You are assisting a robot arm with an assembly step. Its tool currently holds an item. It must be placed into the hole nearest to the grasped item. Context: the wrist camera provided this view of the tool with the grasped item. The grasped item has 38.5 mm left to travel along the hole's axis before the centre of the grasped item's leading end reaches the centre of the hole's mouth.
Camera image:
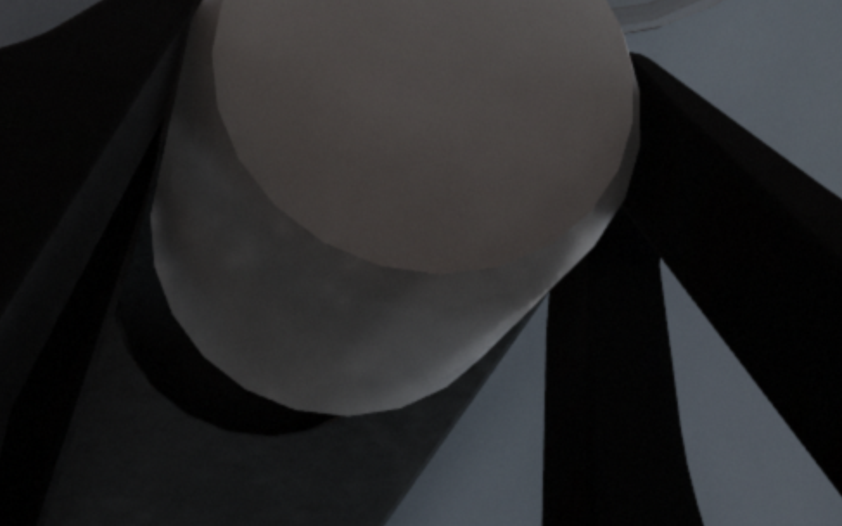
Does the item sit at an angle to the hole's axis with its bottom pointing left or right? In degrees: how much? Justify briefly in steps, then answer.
Bottom at (345, 219)
20 mm back along its center line: (397, 123)
If it were straight, that would be at (371, 176)
The difference has a component of 28.2 px right
At about 12.43 px/mm, that's 28.2 / 12.43 = 2.3 mm
Its back end leans asin(2.3 / 20) = 7° that way, so its bottom points left
Answer: left, 7 deg

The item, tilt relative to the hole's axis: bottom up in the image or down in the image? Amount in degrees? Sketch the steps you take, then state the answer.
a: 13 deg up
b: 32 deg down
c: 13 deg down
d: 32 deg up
Bottom at (345, 219)
20 mm back along its center line: (397, 123)
If it were straight, that would be at (371, 176)
The difference has a component of 55.7 px up in the image
At about 12.23 px/mm, that's 55.7 / 12.23 = 4.6 mm
Its back end leans asin(4.6 / 20) = 13° that way, so its bottom points down in the image
Answer: c

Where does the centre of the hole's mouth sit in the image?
(279, 257)

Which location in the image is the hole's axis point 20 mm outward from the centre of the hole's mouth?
(289, 231)

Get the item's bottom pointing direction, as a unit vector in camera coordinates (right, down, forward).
[-0.19, 0.46, 0.87]

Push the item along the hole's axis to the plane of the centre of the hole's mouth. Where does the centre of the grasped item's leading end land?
(313, 272)

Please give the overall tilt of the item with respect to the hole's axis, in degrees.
15 deg
